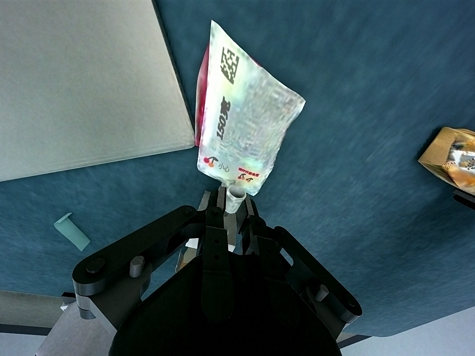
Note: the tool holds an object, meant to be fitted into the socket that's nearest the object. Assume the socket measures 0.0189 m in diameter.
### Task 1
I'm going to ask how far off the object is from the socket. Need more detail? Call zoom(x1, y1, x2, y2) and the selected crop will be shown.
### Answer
zoom(170, 160, 270, 260)
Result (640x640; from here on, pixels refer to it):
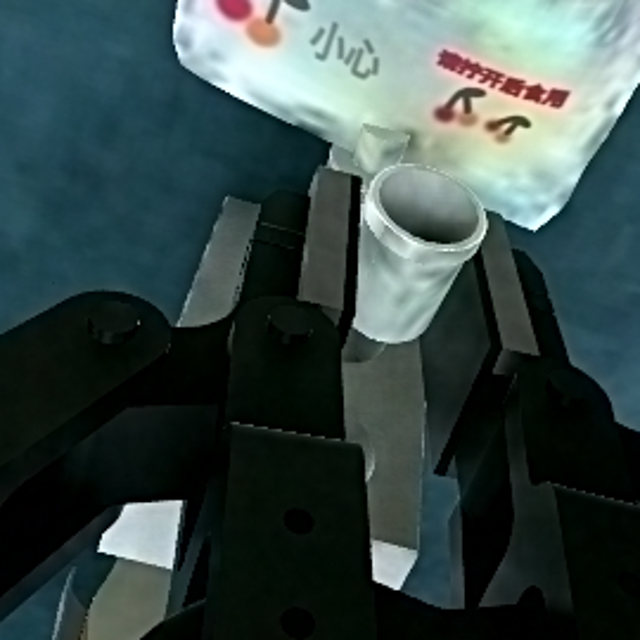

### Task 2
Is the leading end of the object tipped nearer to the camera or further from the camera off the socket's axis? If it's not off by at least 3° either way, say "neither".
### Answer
further

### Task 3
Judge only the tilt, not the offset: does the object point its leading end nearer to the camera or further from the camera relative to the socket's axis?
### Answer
further

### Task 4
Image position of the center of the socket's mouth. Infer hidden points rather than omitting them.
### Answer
(320, 447)

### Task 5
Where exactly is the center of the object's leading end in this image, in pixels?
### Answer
(382, 308)

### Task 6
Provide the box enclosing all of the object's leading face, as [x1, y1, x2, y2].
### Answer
[335, 272, 427, 348]

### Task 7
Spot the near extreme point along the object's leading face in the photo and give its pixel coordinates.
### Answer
(367, 342)

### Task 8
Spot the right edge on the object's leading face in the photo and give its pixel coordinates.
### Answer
(426, 328)

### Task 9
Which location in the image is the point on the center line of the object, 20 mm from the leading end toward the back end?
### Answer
(425, 214)

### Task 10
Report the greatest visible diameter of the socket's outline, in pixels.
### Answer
114 px

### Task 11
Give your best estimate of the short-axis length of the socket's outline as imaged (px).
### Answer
91 px

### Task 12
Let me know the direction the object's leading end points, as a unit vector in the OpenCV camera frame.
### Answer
[-0.33, 0.77, 0.55]

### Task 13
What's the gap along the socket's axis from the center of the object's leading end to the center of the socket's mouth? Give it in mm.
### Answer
32 mm

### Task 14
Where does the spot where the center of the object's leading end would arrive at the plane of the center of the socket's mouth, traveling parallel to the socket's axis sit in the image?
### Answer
(321, 447)

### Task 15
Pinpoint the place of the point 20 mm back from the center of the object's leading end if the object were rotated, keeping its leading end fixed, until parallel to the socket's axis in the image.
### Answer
(426, 207)
